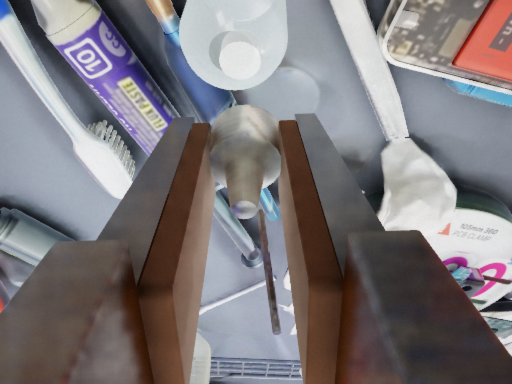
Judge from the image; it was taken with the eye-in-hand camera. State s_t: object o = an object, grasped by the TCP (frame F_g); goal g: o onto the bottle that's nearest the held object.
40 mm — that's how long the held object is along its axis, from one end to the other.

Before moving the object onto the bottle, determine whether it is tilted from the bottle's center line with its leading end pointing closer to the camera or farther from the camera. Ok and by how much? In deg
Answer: 1° farther

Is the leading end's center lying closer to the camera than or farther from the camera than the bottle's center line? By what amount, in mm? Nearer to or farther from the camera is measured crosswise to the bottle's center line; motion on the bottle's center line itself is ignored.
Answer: 0.2 mm farther

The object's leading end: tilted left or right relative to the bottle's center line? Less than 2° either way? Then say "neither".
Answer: neither

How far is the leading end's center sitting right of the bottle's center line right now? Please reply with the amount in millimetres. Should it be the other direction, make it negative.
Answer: 2.1

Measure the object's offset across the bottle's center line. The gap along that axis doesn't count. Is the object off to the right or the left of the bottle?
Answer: It's off to the right.
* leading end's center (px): x=245, y=134
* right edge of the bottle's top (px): x=261, y=62
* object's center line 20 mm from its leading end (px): x=243, y=210
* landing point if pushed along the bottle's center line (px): x=249, y=62
